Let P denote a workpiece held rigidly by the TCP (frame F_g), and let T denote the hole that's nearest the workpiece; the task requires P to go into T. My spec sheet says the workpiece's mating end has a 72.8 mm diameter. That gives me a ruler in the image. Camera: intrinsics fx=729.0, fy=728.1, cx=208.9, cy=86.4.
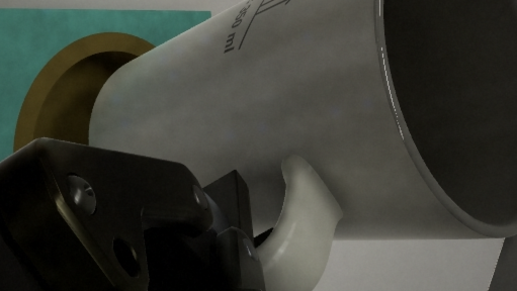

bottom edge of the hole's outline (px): [111, 248]
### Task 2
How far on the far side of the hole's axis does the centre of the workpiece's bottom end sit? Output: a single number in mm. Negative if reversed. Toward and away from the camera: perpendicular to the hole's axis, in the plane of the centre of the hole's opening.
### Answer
5
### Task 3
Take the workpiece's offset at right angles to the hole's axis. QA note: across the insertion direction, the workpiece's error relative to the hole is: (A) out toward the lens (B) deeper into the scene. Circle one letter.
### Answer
B
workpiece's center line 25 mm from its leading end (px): [210, 135]
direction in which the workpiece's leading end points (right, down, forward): [-0.66, 0.22, 0.72]
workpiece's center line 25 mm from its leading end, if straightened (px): [213, 149]
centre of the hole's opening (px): [117, 148]
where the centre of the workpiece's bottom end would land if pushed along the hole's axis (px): [127, 144]
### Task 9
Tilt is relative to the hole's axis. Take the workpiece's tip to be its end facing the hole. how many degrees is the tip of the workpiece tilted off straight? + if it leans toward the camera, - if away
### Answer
-4°
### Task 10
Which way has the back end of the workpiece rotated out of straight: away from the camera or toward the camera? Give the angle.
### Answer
Toward the camera, 4°
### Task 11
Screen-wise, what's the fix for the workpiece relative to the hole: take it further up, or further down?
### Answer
Take it further down on the screen.
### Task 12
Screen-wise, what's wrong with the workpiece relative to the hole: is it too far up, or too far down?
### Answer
It's too far up on the screen.
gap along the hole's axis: 23 mm
